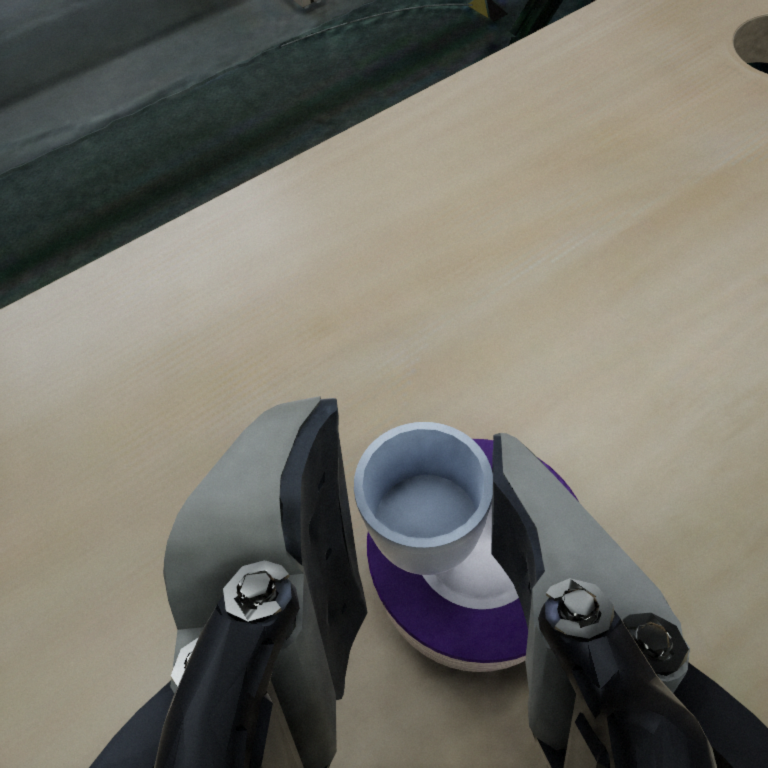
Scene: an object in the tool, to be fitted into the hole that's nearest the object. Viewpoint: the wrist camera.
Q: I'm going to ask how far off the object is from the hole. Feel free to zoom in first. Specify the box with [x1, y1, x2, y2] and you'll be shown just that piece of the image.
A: [250, 340, 640, 730]
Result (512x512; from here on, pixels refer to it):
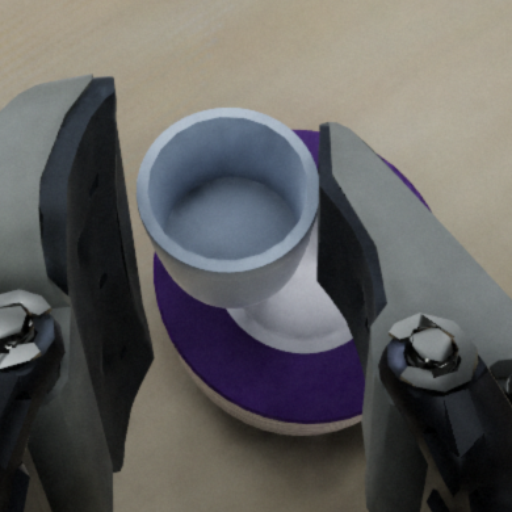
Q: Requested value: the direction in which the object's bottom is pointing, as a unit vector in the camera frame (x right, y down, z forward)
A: [0.09, 0.59, 0.80]
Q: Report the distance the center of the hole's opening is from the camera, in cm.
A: 16.7 cm
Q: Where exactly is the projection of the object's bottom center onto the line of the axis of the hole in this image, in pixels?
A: (303, 240)
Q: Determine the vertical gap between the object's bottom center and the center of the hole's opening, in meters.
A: 0.0155 m
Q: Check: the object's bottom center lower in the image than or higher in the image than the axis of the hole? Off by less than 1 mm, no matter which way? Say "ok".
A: ok
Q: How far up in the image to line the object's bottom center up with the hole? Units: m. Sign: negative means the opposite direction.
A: 0.0002
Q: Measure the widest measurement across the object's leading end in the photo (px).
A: 138 px
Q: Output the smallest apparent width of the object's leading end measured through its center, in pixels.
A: 129 px
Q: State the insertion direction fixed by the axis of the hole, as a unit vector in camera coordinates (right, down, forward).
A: [0.08, 0.48, 0.87]
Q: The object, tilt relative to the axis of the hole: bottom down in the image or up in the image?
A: Down
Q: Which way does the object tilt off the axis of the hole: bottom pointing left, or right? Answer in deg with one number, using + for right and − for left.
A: 0
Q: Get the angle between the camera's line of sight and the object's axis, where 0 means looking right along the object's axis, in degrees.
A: 24°
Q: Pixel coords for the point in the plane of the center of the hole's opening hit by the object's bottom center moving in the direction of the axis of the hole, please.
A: (233, 265)
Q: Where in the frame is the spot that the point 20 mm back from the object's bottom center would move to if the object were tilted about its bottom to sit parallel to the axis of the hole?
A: (228, 207)
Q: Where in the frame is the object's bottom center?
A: (231, 243)
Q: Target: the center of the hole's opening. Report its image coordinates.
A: (299, 263)
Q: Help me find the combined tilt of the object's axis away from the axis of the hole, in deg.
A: 7°
